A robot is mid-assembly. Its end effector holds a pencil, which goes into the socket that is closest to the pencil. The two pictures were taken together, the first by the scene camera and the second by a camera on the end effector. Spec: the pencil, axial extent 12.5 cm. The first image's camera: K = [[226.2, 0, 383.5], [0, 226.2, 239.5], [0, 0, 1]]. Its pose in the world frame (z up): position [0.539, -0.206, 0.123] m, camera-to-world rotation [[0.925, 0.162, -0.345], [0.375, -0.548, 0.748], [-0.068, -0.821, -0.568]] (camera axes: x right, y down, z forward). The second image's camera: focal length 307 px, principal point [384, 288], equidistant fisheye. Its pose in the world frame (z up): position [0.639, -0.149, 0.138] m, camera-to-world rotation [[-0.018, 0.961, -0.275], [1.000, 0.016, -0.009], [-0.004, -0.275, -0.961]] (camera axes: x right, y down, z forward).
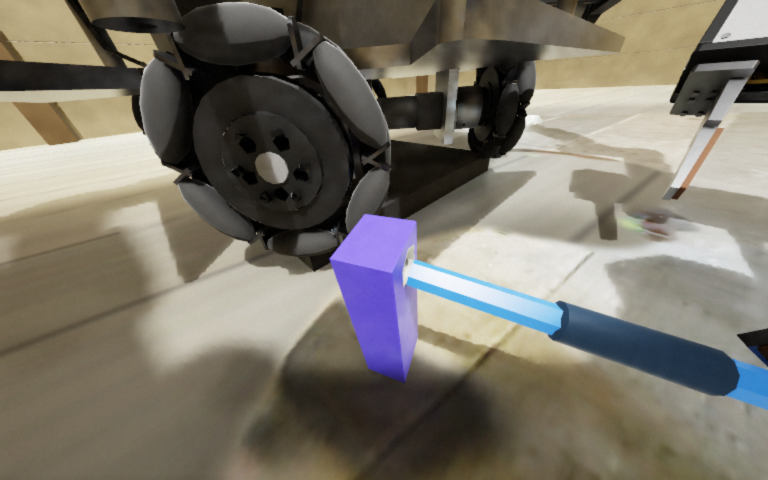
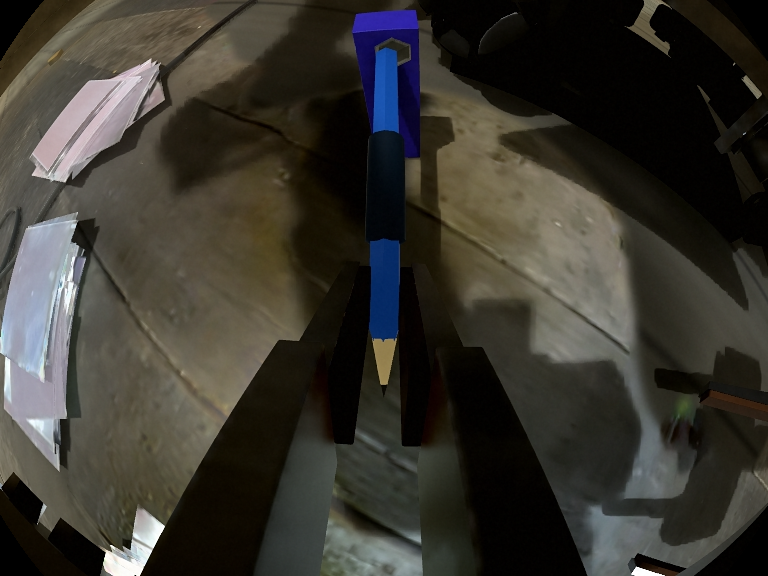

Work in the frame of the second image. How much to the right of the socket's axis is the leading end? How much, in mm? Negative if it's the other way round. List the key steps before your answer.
Leading end at [386, 55], socket at [393, 53]
Gap along the axis ≈ 1.4 mm
Pushed straight in, it lands at [386, 54]
Its miss has a component of 6.2 px to the left
Scale that way ≈ 2.48 px/mm
Offset = 6.2 / 2.48 = 2.5 mm
So: -2.5
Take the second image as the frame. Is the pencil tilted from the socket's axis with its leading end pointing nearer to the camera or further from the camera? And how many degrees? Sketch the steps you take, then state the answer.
Leading end at [386, 55]
50 mm back along its center line: [386, 152]
If it were straight, that would be at [384, 138]
The difference has a component of 15.7 px further from the camera
At about 2.09 px/mm, that's 15.7 / 2.09 = 7.5 mm
Its back end leans asin(7.5 / 50) = 9° that way, so its leading end points nearer to the camera
So: nearer, 9°
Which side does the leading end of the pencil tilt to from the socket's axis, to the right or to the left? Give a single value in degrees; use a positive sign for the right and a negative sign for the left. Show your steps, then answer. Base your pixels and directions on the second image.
Leading end at [386, 55]
50 mm back along its center line: [386, 152]
If it were straight, that would be at [384, 138]
The difference has a component of 1.2 px to the right
At about 3.21 px/mm, that's 1.2 / 3.21 = 0.4 mm
Its back end leans asin(0.4 / 50) = 0° that way
So: 0
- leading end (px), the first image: [410, 272]
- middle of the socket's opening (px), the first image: [408, 265]
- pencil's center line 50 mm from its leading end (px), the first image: [575, 326]
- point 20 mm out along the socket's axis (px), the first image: [468, 277]
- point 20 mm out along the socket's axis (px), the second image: [393, 78]
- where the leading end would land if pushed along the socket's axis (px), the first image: [406, 271]
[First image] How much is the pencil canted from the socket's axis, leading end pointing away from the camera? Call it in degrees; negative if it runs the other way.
-6
